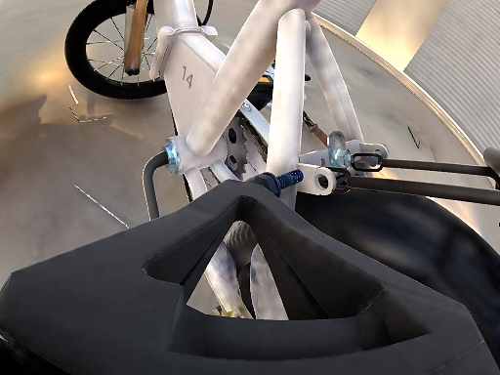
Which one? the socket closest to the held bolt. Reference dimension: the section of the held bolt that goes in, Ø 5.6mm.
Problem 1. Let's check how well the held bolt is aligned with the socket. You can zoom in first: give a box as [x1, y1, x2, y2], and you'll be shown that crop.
[250, 140, 360, 250]
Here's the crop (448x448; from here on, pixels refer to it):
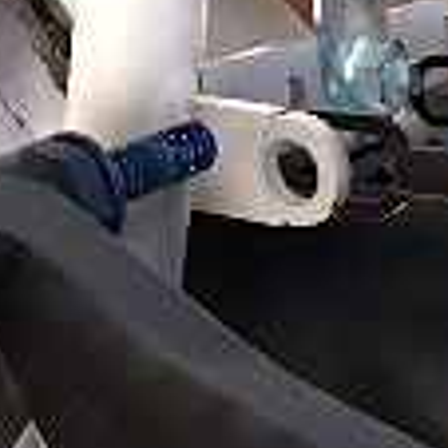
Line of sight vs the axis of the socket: 38 degrees
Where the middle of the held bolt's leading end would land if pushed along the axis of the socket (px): (226, 134)
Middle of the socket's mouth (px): (290, 172)
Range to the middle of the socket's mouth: 10.3 cm
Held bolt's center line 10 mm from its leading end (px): (132, 170)

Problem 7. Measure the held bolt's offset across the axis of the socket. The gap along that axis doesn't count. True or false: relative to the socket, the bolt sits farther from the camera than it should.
True

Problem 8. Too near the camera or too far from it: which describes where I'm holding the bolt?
Too far from it.
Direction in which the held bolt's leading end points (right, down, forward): [0.77, -0.28, 0.57]
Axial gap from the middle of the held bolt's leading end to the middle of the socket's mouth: 5 mm
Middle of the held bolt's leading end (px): (196, 145)
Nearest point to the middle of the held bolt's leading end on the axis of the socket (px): (261, 186)
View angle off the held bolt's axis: 43 degrees
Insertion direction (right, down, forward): [0.77, -0.27, 0.58]
